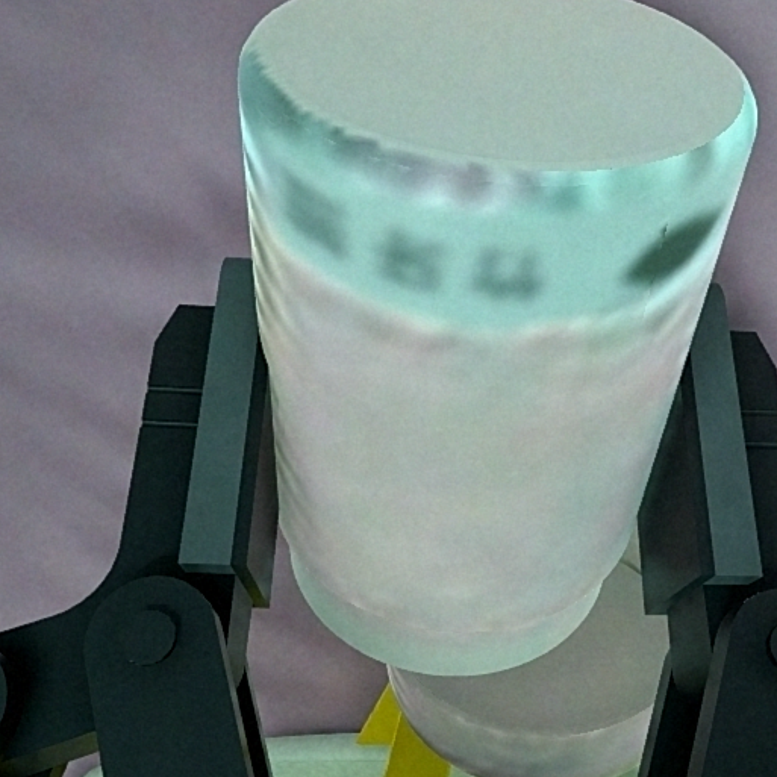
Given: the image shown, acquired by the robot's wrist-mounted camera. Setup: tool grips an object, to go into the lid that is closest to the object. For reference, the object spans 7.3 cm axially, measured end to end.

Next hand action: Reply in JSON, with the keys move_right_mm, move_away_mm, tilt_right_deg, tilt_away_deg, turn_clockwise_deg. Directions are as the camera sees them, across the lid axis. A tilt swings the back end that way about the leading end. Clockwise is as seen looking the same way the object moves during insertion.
{"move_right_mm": 13.2, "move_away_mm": -0.8, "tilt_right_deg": -8, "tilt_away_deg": 6, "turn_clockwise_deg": 0}
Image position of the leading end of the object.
(449, 535)
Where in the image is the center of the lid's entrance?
(540, 594)
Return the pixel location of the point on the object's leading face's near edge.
(447, 677)
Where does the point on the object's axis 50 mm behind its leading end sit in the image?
(481, 252)
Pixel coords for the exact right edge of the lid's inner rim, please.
(692, 587)
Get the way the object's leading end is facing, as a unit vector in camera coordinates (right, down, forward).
[-0.09, 0.75, 0.66]
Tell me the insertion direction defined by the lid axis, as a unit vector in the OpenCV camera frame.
[0.04, 0.81, 0.59]
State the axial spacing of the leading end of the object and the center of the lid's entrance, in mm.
13 mm
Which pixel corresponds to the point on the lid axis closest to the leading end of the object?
(539, 535)
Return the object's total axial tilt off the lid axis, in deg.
10°
